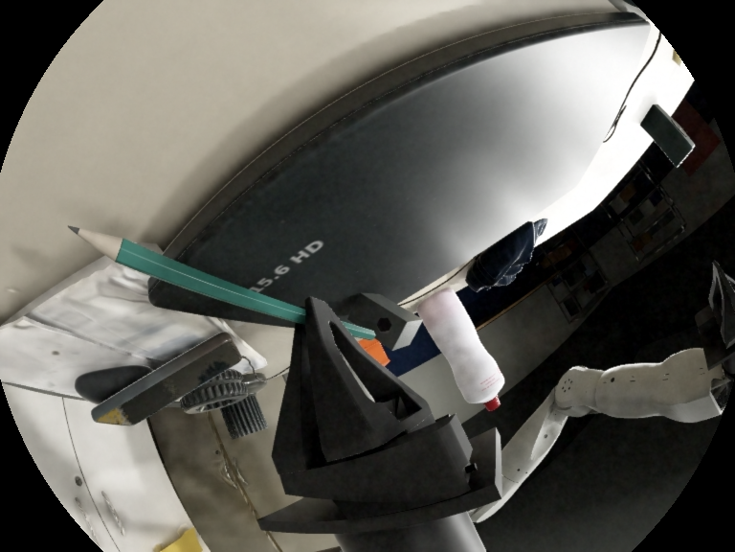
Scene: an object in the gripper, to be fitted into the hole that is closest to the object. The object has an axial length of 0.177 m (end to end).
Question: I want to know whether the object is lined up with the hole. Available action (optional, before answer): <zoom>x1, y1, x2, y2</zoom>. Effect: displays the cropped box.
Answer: <zoom>320, 280, 420, 380</zoom>
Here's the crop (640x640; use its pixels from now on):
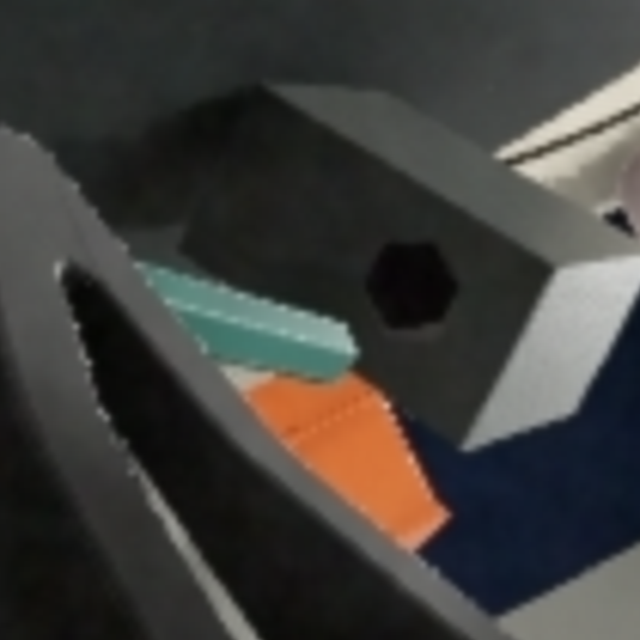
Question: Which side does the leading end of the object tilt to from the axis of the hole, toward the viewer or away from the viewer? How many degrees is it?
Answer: away, 5.4°
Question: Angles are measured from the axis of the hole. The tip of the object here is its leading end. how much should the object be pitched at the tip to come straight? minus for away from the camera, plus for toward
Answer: +5.4°
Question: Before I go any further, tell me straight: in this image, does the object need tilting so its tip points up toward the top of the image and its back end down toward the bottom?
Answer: Yes
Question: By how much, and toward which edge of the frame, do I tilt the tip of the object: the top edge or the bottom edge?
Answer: 11.4° toward the top edge
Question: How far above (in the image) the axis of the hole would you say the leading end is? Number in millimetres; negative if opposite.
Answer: -6
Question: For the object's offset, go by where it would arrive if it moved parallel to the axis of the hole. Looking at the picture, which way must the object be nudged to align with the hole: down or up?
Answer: Up
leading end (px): (330, 354)
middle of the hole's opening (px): (410, 287)
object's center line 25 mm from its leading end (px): (216, 325)
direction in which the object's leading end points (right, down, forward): [0.46, 0.31, 0.83]
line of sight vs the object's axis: 27.3°
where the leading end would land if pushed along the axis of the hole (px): (427, 336)
